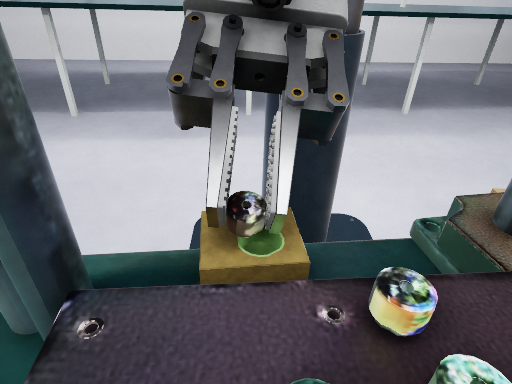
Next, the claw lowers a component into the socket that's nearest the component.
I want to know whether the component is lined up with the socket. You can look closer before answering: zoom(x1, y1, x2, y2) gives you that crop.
zoom(180, 160, 320, 300)
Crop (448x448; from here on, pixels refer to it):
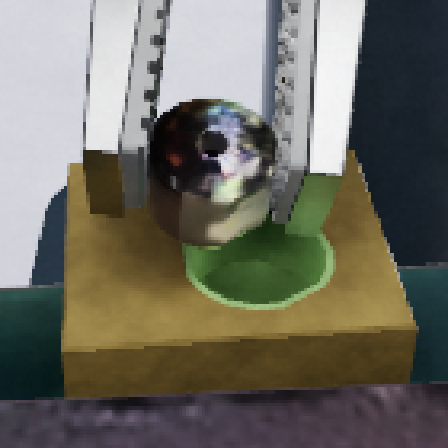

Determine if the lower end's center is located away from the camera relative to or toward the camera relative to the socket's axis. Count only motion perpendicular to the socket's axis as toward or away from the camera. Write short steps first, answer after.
Lower end at (205, 212), socket at (257, 255)
Gap along the axis ≈ 4.0 mm
Pushed straight in, it lands at (204, 232)
Its miss has a component of 21.5 px away from the camera
Scale that way ≈ 4.28 px/mm
Offset = 21.5 / 4.28 = 5.0 mm
Final answer: away

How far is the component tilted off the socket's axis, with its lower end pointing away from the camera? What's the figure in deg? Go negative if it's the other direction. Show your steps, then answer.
Lower end at (205, 212)
10 mm back along its center line: (210, 172)
If it were straight, that would be at (205, 159)
The difference has a component of 10.9 px toward the camera
At about 4.03 px/mm, that's 10.9 / 4.03 = 2.7 mm
Its top leans asin(2.7 / 10) = 16° that way, so its lower end points away from the camera
Final answer: 16

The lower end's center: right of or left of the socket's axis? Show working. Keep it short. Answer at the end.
Lower end at (205, 212), socket at (257, 255)
Gap along the axis ≈ 4.0 mm
Pushed straight in, it lands at (204, 232)
Its miss has a component of 53.4 px left
Scale that way ≈ 6.54 px/mm
Offset = 53.4 / 6.54 = 8.2 mm
Final answer: left
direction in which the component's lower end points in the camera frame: [-0.10, 0.66, 0.74]
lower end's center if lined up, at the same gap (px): (258, 235)
